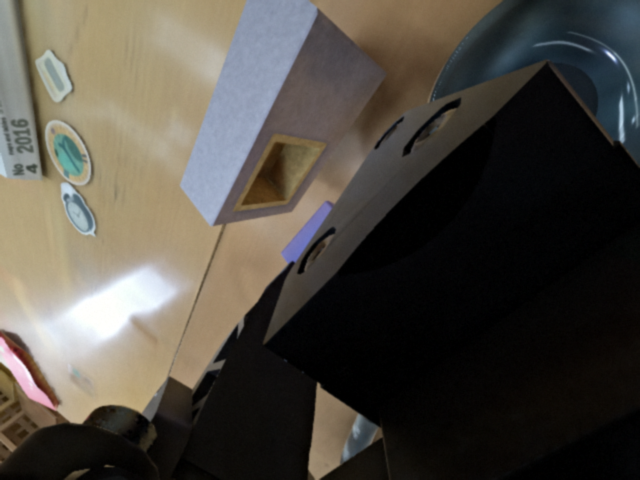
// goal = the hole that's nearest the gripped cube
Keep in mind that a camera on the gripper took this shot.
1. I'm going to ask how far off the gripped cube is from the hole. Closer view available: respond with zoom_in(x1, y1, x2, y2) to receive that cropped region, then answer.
zoom_in(250, 100, 430, 280)
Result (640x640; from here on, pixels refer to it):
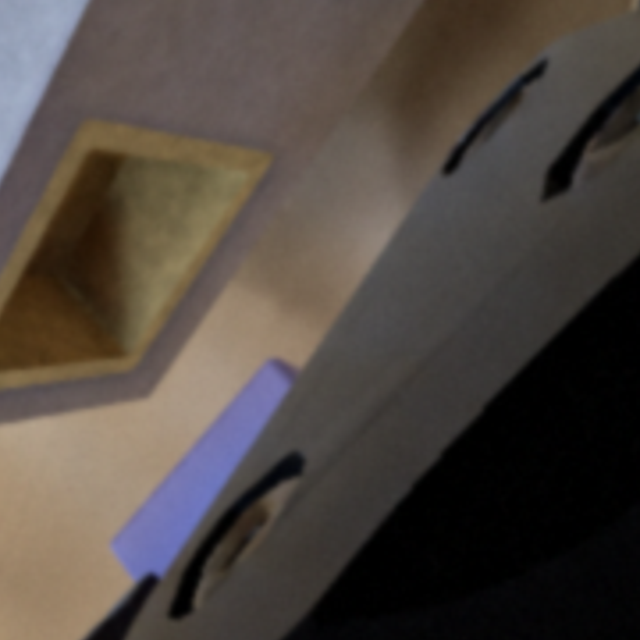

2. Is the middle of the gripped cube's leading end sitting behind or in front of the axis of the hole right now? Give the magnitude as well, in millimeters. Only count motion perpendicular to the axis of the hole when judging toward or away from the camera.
Behind, 8.1 mm

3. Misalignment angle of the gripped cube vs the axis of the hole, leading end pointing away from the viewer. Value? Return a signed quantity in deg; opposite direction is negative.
11

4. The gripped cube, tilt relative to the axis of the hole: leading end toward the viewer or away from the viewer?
Away

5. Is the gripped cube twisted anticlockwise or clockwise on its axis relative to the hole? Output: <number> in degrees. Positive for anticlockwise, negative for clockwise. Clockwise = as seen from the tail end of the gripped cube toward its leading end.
-13

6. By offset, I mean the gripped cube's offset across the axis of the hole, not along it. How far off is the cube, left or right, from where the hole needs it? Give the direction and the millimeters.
3.7 mm left

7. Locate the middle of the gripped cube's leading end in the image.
(248, 466)

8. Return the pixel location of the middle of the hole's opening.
(113, 270)

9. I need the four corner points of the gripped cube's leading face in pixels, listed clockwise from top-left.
(269, 351), (376, 398), (232, 553), (103, 544)

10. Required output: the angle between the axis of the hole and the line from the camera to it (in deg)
61°

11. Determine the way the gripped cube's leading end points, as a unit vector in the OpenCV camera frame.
[-0.57, -0.71, 0.42]

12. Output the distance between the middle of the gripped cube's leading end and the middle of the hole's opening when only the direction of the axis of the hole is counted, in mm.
27.6 mm

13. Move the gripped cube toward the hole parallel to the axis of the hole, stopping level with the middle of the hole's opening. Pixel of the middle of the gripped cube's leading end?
(112, 314)
